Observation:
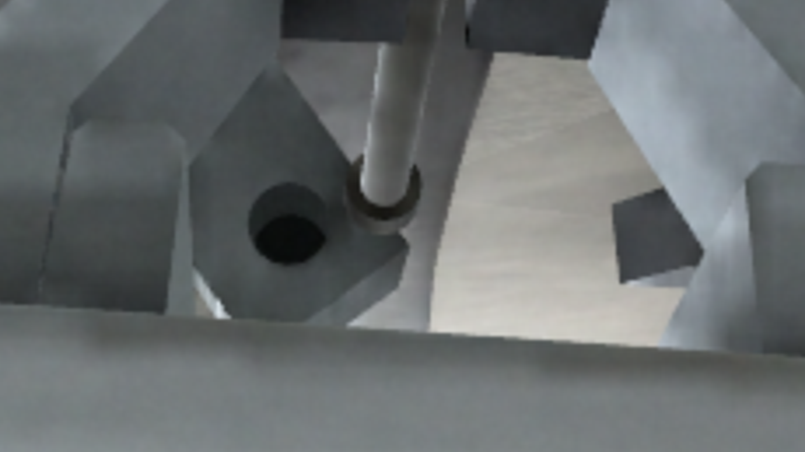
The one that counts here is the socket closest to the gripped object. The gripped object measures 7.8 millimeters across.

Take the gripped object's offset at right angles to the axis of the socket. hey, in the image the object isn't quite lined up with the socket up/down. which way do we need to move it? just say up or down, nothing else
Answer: down

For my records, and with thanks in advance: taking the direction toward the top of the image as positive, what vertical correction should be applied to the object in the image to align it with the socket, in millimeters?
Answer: -2 mm

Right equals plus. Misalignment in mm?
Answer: 10 mm

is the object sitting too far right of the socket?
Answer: yes

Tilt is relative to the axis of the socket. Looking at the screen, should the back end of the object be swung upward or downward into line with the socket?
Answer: downward

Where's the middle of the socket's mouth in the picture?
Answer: [288, 223]

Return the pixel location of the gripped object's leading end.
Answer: [381, 198]

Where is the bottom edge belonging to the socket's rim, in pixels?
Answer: [287, 265]

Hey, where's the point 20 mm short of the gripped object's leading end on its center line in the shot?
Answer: [394, 122]

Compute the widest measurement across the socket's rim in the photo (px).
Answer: 84

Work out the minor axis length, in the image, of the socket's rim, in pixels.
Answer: 81

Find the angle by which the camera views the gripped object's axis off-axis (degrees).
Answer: 21

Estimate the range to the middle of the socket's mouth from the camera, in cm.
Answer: 17.3 cm

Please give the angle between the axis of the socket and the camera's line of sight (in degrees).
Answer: 12

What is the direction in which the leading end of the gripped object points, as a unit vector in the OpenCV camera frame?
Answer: [-0.05, 0.54, 0.84]

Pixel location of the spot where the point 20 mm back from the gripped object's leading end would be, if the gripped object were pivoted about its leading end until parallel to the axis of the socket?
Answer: [390, 151]

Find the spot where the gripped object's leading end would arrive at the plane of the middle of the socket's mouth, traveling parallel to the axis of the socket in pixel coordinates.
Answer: [380, 205]

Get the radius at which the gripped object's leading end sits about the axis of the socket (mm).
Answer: 10
